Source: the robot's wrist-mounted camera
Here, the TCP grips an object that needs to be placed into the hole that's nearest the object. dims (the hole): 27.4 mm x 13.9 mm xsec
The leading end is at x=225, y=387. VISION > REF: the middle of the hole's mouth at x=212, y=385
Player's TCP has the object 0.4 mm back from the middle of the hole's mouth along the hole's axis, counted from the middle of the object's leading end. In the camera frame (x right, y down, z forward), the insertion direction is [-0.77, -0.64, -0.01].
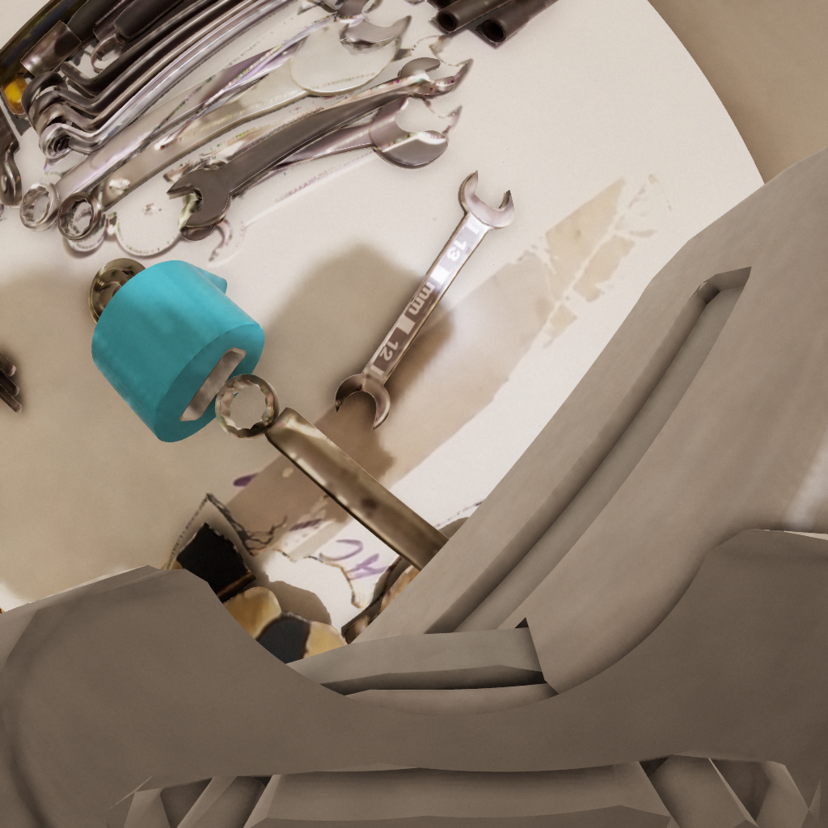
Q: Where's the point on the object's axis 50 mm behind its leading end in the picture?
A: x=331, y=481
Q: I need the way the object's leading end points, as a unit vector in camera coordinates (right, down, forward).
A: [-0.78, -0.62, 0.06]
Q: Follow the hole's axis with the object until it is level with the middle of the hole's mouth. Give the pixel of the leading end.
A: x=224, y=386
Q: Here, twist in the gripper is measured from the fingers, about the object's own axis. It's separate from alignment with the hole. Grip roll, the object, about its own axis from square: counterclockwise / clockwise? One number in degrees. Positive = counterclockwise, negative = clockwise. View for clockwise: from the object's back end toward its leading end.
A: -8
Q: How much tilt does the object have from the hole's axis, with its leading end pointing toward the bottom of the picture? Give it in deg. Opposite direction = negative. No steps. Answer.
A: 0
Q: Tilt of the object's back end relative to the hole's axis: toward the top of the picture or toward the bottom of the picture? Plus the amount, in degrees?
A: 0°
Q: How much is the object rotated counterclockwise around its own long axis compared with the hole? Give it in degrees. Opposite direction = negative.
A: -8
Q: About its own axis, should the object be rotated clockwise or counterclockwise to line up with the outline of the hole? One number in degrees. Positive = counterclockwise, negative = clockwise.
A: 8
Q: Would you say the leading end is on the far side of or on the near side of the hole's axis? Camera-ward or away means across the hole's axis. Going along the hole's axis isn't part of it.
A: far side
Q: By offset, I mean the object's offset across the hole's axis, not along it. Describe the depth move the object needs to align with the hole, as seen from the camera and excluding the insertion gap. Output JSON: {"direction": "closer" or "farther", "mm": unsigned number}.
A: {"direction": "closer", "mm": 8.9}
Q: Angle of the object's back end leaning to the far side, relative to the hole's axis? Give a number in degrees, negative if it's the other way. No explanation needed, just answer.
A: -5
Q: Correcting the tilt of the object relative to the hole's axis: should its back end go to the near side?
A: no
